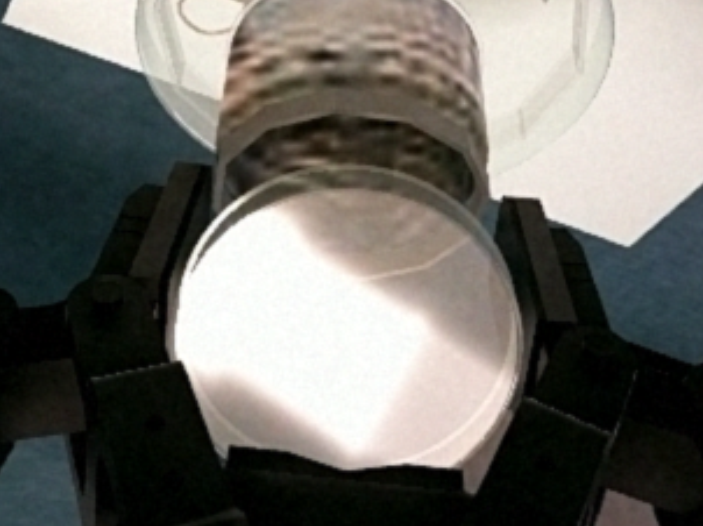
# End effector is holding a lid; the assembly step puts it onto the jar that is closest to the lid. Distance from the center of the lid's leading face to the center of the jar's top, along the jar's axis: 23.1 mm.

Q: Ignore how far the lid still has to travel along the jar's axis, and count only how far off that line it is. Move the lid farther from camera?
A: No
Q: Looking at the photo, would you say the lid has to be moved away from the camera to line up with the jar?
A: No
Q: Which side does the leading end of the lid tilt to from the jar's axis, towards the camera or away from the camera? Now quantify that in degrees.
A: 27° away
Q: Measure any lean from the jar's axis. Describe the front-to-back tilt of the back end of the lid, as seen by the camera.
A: Leaning toward the camera
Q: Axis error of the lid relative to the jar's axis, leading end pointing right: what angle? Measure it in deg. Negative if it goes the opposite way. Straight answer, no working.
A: 0
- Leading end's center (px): (346, 323)
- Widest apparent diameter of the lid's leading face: 340 px
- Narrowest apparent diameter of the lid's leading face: 307 px
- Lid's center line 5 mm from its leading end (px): (346, 340)
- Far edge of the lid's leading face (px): (342, 472)
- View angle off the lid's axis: 32°
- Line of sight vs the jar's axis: 54°
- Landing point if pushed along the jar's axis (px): (350, 210)
